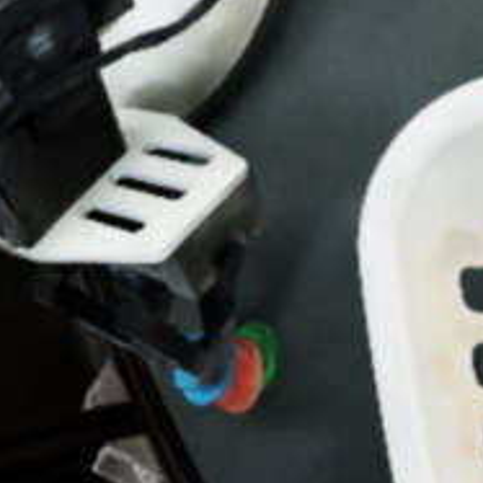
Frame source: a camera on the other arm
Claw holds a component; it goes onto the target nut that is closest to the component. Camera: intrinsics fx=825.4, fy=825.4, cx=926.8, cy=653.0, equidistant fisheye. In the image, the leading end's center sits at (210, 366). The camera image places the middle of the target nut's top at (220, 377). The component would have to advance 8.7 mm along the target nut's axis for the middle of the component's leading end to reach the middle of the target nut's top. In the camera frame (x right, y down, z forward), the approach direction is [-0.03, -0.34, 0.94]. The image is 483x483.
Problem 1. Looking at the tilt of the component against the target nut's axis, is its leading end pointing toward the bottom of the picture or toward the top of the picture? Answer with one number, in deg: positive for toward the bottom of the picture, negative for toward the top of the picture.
15
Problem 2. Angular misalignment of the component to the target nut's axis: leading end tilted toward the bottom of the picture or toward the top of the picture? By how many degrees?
down, 15°
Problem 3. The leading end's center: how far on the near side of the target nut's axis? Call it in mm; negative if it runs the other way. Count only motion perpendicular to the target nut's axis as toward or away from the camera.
2
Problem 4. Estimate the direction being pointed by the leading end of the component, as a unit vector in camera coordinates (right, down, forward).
[-0.14, -0.09, 0.99]
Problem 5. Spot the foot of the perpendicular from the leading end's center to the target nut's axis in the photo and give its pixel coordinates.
(206, 378)
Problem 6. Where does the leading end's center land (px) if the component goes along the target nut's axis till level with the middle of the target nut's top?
(223, 364)
